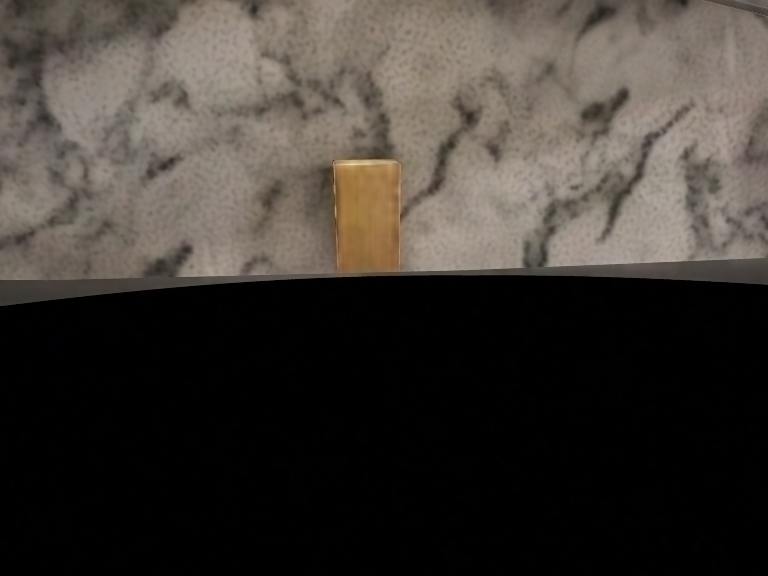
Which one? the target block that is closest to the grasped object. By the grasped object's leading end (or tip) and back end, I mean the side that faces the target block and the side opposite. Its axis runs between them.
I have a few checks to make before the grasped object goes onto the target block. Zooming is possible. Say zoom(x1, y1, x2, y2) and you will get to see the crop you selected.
zoom(190, 110, 530, 450)
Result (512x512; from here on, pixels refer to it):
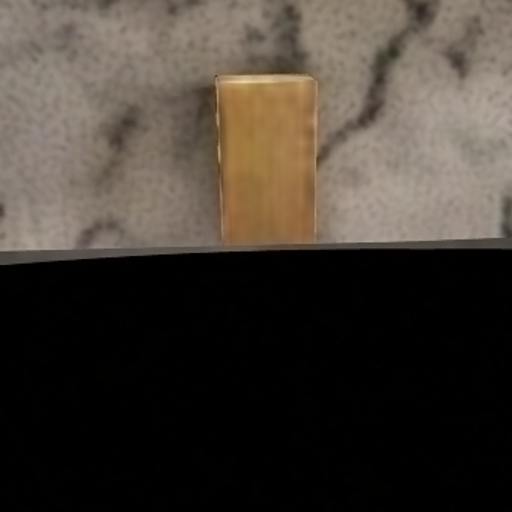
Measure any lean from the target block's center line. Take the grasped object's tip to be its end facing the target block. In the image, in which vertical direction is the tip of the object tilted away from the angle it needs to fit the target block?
Up
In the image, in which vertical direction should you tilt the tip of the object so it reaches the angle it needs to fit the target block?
Down
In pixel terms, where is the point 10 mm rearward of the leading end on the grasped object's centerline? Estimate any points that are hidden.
(268, 220)
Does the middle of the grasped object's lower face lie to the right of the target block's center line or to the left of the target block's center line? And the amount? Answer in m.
Right, 0.0006 m
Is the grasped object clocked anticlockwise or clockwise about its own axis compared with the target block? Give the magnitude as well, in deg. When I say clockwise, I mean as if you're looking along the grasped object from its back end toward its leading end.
Clockwise, 1 degree
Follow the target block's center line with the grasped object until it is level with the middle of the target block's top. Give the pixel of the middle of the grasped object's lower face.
(263, 207)
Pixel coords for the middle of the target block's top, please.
(261, 201)
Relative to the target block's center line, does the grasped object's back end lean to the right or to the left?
Right
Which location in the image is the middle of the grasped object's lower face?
(264, 209)
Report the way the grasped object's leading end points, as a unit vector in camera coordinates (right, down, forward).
[-0.14, -0.36, 0.92]
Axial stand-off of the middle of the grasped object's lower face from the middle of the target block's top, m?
Can't tell exactly from nearly end-on: roughly 0.0010 to 0.0230 m. A look from the side would help.
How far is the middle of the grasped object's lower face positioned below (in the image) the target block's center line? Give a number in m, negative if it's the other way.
+0.0019
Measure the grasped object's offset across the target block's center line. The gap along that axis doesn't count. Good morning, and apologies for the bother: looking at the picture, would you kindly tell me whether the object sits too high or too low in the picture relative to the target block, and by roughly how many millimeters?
Too low, by 1.9 mm
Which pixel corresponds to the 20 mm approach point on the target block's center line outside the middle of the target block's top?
(262, 204)
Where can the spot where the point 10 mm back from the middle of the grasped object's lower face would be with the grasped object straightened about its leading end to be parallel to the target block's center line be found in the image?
(265, 212)
